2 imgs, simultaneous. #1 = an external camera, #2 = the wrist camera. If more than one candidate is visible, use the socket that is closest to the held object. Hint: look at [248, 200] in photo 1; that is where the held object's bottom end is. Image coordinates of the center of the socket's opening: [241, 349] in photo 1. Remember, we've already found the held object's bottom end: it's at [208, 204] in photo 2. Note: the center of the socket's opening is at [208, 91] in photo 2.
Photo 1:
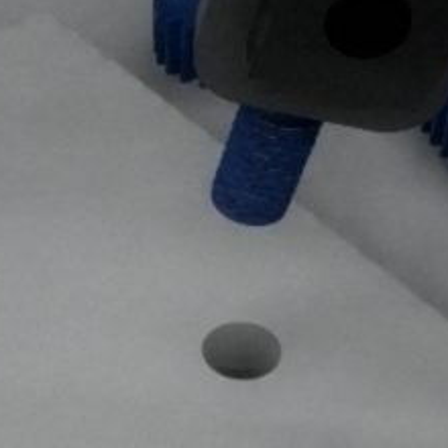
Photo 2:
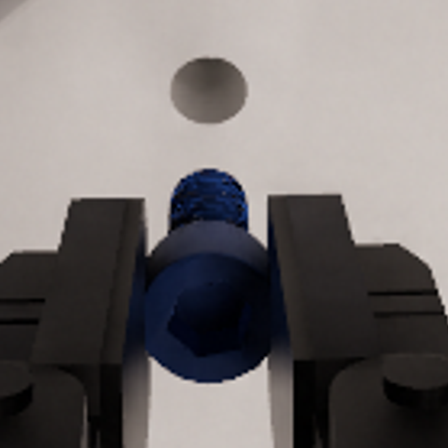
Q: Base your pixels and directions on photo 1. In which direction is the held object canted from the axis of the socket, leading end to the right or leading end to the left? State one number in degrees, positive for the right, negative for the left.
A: -12.5
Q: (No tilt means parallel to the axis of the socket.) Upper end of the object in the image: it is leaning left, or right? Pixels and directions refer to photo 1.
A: right
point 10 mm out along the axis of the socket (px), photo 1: [245, 288]
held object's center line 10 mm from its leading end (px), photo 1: [274, 126]
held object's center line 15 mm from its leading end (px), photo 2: [207, 261]
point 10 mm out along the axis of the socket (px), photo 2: [208, 136]
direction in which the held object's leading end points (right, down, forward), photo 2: [-0.02, -0.25, 0.97]
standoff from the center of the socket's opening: 23 mm
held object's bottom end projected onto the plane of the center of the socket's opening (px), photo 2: [208, 93]
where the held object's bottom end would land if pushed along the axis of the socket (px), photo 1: [240, 349]
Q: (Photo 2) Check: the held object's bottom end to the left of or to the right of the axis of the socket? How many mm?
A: 0 mm
